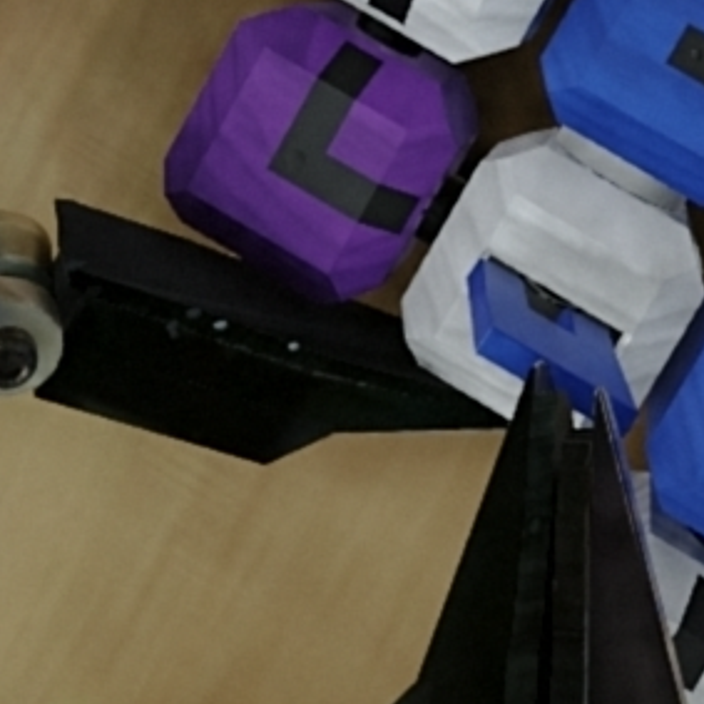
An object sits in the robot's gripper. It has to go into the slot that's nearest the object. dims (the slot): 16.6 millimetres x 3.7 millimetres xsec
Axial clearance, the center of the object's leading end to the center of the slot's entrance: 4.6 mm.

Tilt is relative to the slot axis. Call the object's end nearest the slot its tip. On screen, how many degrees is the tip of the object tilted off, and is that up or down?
6°, up
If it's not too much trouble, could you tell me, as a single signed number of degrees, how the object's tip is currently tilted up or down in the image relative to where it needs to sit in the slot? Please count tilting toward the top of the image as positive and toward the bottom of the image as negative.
+6°
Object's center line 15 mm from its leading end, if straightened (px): (520, 334)
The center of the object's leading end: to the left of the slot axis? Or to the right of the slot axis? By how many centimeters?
0.1 cm left
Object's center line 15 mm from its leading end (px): (549, 351)
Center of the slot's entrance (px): (547, 309)
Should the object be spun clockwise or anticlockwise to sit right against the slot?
anticlockwise
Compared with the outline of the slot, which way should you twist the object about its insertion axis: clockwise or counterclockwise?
Twist it counterclockwise.
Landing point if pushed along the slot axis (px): (538, 286)
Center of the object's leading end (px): (535, 296)
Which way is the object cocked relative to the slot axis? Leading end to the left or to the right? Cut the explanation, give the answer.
Left
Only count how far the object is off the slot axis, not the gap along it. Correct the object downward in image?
Yes
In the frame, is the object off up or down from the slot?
up
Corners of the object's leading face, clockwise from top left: (479, 252), (600, 323), (589, 339), (468, 268)
